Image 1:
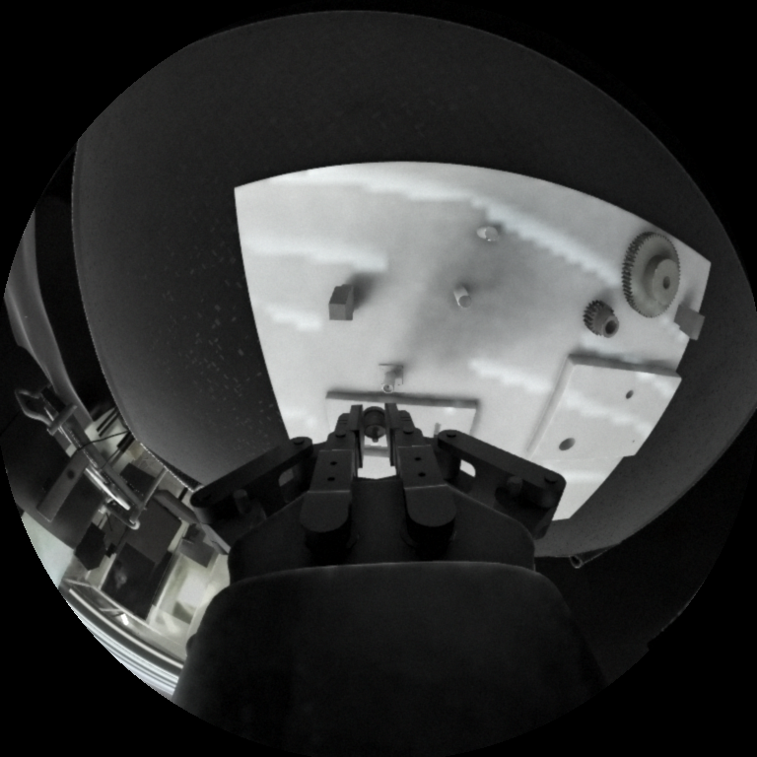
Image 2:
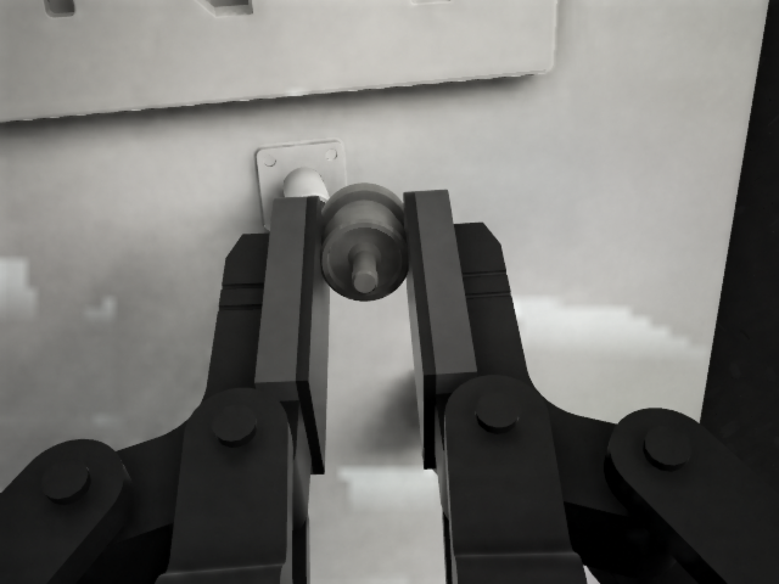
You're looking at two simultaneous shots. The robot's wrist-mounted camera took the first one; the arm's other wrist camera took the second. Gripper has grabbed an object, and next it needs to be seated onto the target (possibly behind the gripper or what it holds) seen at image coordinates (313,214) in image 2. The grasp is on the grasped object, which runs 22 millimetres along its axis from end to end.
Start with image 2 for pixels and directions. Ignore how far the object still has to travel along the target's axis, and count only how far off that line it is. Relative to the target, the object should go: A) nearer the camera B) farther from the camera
B

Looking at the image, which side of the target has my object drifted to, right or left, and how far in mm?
Right, 7.6 mm

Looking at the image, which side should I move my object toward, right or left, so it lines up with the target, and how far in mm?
Left, 7.6 mm

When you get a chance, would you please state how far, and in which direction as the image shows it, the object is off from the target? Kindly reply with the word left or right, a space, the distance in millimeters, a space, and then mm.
right 7.6 mm

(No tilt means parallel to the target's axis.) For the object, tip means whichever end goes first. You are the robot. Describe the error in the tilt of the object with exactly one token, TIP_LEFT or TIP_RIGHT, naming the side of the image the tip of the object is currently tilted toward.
TIP_RIGHT

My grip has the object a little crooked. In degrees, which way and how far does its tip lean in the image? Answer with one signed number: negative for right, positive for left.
-10°

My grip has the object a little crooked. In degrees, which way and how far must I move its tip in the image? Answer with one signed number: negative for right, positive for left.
10°

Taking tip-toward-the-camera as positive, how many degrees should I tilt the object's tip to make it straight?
4 degrees

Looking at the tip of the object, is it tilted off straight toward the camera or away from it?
Away

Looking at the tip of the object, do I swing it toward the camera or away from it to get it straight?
Toward
